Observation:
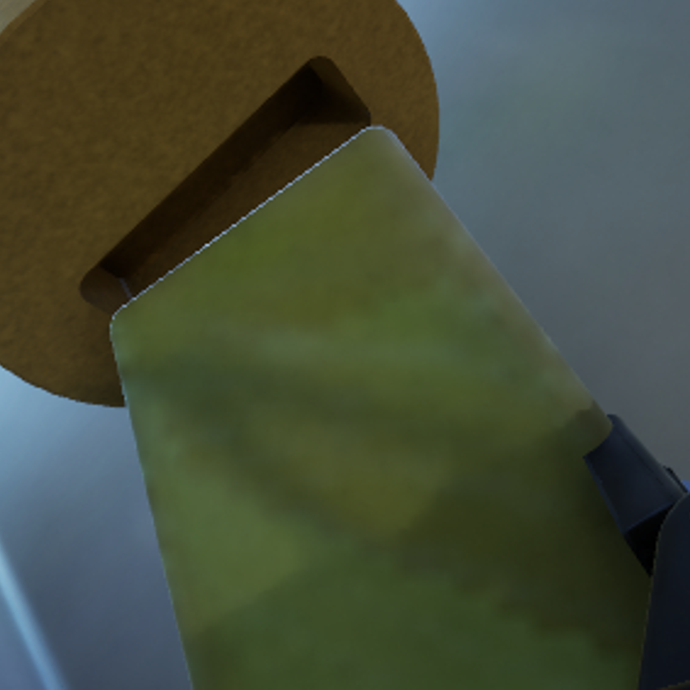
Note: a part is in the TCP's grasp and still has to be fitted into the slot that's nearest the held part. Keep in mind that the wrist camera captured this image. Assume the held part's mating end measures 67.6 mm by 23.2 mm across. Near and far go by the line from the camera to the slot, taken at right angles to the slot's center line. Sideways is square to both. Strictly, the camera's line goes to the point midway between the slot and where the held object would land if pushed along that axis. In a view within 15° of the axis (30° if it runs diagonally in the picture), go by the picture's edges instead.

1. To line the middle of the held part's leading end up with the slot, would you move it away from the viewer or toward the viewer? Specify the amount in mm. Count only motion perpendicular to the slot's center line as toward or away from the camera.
toward, 4.7 mm

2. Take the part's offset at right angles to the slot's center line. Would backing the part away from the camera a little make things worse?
Yes

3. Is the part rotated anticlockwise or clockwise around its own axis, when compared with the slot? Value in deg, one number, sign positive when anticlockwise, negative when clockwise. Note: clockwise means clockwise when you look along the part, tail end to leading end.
0

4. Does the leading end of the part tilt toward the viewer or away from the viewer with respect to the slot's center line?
toward

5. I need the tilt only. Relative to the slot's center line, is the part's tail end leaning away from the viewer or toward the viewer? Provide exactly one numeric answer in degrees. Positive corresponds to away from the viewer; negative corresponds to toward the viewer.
+10

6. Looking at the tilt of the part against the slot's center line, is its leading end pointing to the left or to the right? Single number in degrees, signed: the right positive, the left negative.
+11

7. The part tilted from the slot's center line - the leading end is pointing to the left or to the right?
right
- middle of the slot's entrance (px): (237, 199)
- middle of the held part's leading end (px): (265, 237)
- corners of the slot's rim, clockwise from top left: (68, 291), (322, 46), (378, 122), (157, 342)
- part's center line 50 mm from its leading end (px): (372, 460)
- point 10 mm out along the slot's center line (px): (256, 221)
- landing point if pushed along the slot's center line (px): (246, 214)
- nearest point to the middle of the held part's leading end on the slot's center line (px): (256, 221)
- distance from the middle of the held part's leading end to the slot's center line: 4.8 mm
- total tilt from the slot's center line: 15°
